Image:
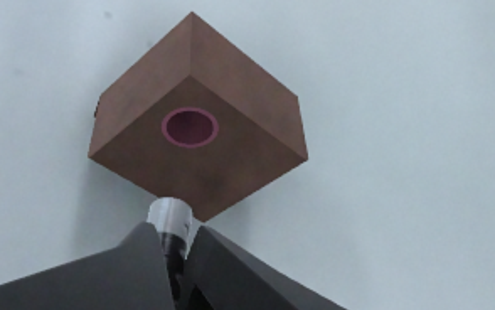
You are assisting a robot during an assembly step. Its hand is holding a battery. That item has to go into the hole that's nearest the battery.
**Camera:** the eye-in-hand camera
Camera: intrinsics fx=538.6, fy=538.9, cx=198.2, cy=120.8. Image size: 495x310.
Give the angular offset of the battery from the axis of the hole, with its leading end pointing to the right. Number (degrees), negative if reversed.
6

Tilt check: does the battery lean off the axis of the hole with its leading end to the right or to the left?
Right

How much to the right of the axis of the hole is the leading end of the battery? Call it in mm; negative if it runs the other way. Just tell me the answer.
-3.5

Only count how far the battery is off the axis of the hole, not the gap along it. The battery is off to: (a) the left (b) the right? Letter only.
a

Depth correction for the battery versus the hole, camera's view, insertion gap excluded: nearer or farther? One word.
nearer

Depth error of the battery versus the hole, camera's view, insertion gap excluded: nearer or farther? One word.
farther
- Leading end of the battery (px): (171,207)
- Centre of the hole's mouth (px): (189,128)
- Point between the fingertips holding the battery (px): (166,249)
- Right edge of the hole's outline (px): (213,129)
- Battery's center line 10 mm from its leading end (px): (165,242)
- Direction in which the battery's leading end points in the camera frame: [0.11, -0.69, 0.72]
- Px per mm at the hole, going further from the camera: 2.7
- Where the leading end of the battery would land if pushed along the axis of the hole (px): (175,142)
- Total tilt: 6°
